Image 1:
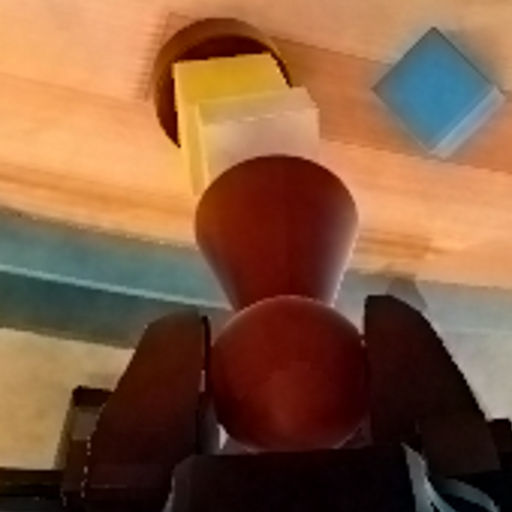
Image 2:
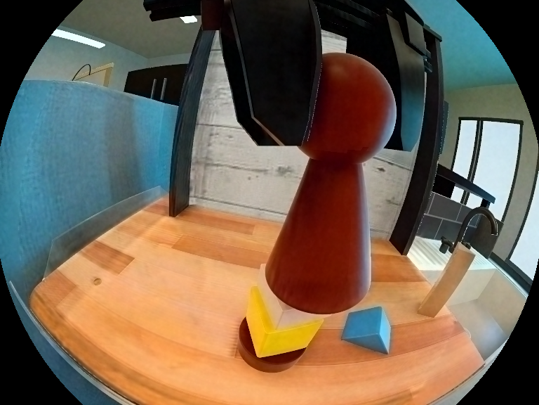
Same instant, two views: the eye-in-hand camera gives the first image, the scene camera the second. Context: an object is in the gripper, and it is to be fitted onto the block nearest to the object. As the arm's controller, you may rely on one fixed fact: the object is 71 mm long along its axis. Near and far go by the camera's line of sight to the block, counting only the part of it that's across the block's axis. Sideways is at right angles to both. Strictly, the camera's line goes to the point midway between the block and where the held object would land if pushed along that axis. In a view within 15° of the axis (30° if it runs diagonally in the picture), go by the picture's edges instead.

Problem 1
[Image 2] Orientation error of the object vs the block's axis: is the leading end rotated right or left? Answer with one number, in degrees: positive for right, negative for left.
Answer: 8

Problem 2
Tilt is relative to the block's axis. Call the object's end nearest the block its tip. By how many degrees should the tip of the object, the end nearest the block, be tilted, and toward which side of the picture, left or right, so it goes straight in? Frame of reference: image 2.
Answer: 8° to the left

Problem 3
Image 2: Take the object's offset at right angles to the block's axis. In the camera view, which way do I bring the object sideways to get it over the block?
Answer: To the left

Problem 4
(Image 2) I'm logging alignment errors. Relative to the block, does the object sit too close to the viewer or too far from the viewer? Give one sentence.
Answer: It sits too close to the viewer.

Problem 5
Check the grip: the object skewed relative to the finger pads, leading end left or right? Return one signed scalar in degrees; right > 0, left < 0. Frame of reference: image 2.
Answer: -1

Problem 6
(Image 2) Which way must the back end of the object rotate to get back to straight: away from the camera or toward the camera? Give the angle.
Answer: Away from the camera, 5°

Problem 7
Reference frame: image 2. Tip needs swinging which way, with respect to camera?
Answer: Toward the camera.
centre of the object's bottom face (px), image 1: [276, 224]
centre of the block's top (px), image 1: [265, 168]
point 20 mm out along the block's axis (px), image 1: [282, 210]
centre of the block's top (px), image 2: [300, 280]
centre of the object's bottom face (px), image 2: [318, 273]
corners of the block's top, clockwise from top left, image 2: [260, 263], [312, 258], [343, 296], [282, 311]
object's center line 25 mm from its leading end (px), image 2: [329, 211]
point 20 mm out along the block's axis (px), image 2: [313, 242]
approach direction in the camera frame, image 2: [-0.17, 0.93, 0.33]
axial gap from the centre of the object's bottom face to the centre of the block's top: 11.9 mm
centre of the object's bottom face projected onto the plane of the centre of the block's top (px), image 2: [309, 294]
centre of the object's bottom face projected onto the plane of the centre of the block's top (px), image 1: [266, 199]
